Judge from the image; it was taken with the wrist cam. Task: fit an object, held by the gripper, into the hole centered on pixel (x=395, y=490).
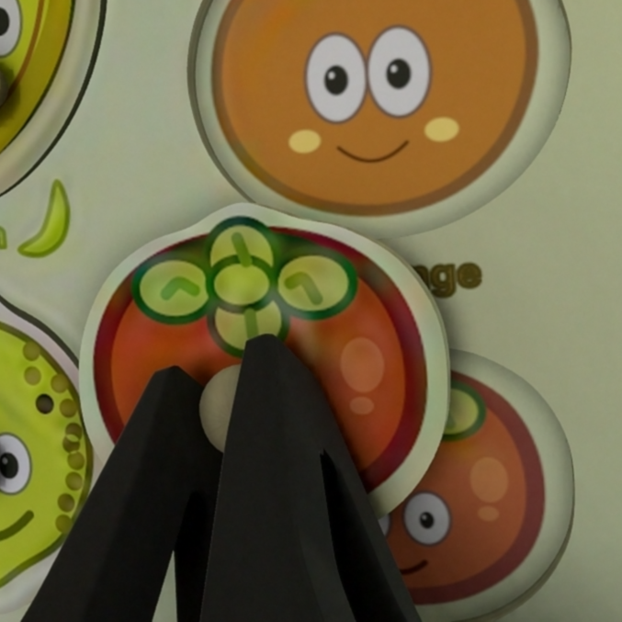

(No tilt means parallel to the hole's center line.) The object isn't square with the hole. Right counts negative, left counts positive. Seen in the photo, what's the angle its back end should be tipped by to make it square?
-2.2°

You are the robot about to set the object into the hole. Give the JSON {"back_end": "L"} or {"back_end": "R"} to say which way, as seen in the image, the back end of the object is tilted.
{"back_end": "L"}

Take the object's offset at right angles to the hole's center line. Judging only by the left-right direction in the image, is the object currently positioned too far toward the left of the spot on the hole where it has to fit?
Yes

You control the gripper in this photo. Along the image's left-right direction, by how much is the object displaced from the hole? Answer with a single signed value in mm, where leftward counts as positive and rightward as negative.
+17.2 mm

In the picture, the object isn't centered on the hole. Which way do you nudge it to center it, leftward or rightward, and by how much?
Rightward, 17.2 mm

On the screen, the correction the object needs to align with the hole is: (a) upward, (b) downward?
(b) downward

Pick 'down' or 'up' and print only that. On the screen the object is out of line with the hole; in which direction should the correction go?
down
